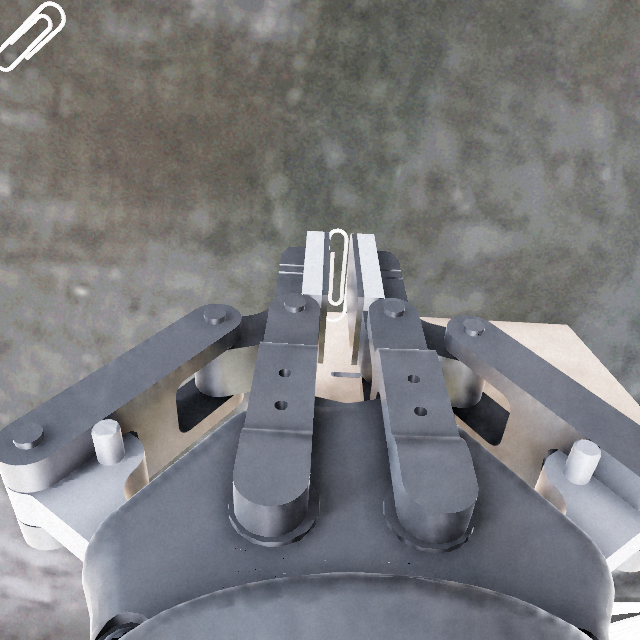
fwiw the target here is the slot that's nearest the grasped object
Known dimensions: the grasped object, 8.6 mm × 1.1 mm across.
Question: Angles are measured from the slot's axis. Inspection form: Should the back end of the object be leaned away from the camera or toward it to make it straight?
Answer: The back end should be leaned 12° toward the camera.
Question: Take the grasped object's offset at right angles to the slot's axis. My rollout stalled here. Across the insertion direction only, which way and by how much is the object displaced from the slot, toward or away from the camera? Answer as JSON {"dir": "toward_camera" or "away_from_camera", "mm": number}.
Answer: {"dir": "away_from_camera", "mm": 9.4}
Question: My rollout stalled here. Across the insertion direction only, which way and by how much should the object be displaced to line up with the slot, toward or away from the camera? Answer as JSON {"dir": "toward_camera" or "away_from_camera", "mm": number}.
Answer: {"dir": "toward_camera", "mm": 9.4}
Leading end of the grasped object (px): (332, 321)
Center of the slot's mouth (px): (349, 375)
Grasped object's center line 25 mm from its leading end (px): (339, 242)
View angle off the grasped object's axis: 77°
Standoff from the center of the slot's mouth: 13.2 mm
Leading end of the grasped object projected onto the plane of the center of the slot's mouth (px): (329, 359)
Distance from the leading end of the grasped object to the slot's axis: 11.6 mm
